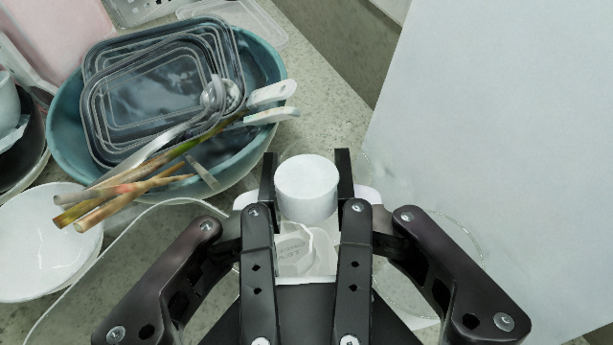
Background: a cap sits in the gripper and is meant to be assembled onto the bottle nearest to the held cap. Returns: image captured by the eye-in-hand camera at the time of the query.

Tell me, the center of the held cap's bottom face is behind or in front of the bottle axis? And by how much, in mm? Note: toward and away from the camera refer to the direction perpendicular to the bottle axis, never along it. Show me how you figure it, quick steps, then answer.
Lower end at (308, 199), bottle at (288, 242)
Gap along the axis ≈ 11.2 mm
Pushed straight on, it lands at (309, 210)
Its miss has a component of 28.1 px away from the viewer
Scale that way ≈ 1.81 px/mm
Offset = 28.1 / 1.81 = 15.5 mm
Answer: 15.5 mm behind

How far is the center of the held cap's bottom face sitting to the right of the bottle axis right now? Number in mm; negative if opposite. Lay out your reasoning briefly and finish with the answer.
Lower end at (308, 199), bottle at (288, 242)
Gap along the axis ≈ 11.2 mm
Pushed straight on, it lands at (309, 210)
Its miss has a component of 25.0 px to the right
Scale that way ≈ 2.0 px/mm
Offset = 25.0 / 2.0 = 12.5 mm
Answer: 12.5

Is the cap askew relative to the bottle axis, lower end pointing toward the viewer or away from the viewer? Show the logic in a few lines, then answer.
If it were straight, the cap would be seen about 30° from end-on
It's seen about 42° from end-on
Its top leans 42 - 30 = 12° away from the viewer, so its lower end points toward the viewer
Answer: toward

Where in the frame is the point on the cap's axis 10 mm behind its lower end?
(307, 185)

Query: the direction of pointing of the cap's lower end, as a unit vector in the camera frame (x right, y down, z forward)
[0.05, 0.72, 0.69]

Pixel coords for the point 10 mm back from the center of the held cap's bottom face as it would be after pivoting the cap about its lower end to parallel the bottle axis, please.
(307, 188)

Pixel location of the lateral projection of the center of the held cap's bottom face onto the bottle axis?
(286, 232)
